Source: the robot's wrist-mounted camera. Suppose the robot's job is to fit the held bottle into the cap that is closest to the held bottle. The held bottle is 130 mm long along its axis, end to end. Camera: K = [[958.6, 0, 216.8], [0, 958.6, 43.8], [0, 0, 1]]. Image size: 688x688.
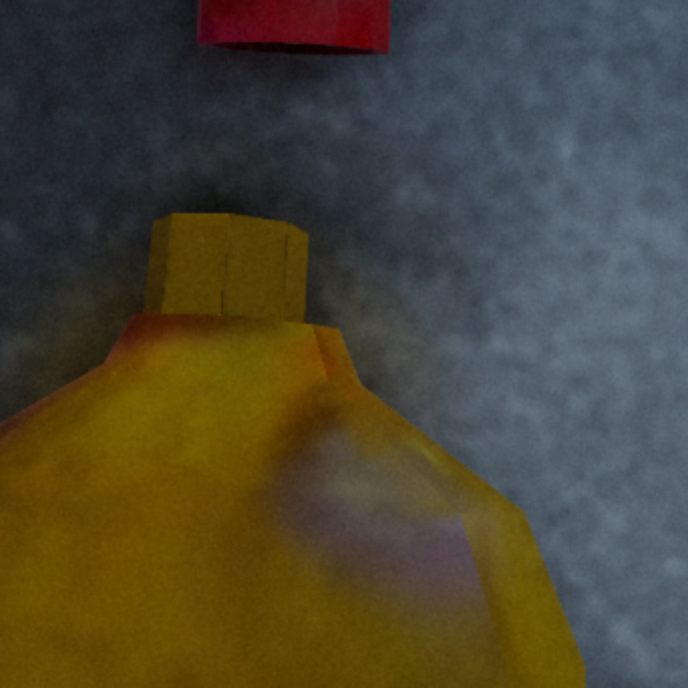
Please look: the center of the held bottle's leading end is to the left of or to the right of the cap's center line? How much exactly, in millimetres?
left, 5 mm
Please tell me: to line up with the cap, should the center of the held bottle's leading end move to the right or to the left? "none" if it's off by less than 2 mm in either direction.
right
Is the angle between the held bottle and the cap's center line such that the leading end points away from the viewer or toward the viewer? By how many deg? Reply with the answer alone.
away, 18°
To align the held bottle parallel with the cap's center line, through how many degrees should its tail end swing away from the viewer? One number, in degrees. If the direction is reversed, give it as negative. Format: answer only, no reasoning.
18
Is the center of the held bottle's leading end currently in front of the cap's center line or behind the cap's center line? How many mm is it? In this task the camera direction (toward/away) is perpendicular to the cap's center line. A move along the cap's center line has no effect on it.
Can't tell exactly from this view: somewhere between 8 mm in front and 6 mm behind. I'd look again from closer, or from another side.
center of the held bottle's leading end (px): (230, 227)
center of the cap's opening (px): (292, 47)
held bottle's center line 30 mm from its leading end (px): (204, 569)
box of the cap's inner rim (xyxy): [212, 40, 373, 53]
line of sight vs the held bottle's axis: 80°
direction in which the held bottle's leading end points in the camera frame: [0.08, -0.93, 0.35]
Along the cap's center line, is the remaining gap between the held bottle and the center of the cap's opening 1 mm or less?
no
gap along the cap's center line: 18 mm
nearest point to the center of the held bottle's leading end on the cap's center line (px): (281, 226)
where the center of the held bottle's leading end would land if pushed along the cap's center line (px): (242, 42)
